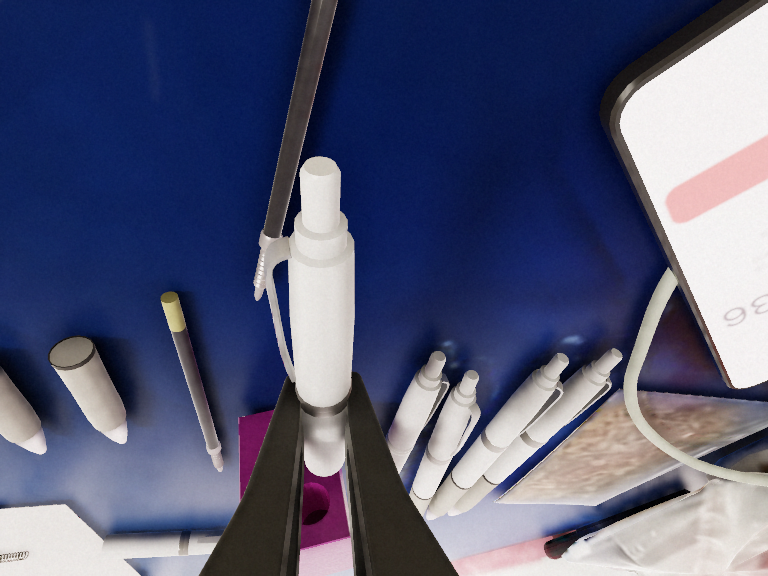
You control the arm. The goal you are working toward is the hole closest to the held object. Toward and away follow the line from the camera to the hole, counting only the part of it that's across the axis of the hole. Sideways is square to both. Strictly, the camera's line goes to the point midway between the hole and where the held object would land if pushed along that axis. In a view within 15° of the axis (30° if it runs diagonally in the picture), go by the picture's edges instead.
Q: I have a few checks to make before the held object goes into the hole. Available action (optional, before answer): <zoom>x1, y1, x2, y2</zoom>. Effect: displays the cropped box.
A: <zoom>220, 350, 430, 560</zoom>
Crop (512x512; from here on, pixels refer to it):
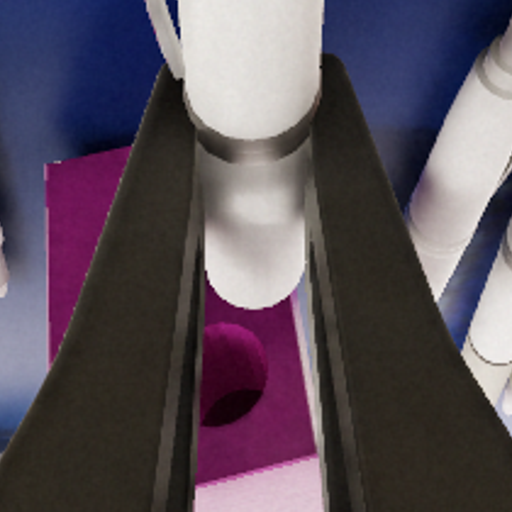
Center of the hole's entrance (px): (218, 373)
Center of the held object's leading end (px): (255, 258)
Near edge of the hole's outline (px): (233, 422)
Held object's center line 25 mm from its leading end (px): (252, 162)
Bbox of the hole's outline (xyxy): [167, 323, 268, 427]
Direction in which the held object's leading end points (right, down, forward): [-0.08, 0.65, 0.76]
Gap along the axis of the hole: 26.9 mm
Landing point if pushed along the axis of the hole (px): (281, 349)
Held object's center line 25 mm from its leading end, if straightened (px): (224, 146)
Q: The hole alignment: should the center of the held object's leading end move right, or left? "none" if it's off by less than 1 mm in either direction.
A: Left
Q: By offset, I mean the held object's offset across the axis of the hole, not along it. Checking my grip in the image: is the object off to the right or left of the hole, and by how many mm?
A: Right, 8.6 mm
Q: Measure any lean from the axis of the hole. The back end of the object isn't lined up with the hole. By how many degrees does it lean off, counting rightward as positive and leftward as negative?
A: +4.6°
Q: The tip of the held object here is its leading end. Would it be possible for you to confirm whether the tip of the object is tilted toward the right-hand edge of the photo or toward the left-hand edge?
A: It is tilted toward the left-hand edge.
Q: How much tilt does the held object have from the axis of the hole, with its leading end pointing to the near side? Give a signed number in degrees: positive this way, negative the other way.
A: -6.4
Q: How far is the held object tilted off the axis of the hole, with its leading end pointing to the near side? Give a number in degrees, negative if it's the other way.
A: -6.4
